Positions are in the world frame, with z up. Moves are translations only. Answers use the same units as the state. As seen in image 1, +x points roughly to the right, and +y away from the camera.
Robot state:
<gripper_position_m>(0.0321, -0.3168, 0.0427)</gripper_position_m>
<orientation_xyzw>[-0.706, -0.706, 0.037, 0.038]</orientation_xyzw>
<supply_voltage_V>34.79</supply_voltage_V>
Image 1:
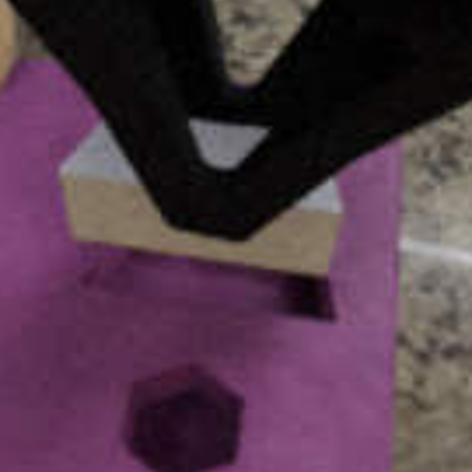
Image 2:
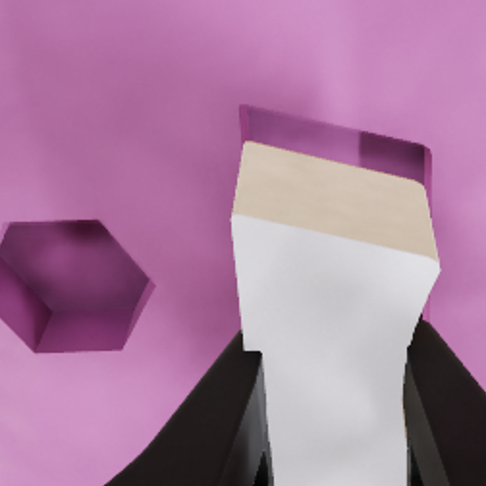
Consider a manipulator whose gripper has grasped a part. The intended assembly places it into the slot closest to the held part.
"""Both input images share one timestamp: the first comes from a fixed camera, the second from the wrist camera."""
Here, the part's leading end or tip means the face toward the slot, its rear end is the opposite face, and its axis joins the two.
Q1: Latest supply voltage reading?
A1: 34.79 V

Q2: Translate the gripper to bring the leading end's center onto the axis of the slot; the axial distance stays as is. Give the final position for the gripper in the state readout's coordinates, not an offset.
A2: (0.0342, -0.3166, 0.0427)

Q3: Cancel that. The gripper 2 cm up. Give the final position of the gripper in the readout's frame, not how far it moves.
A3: (0.0321, -0.3168, 0.0627)
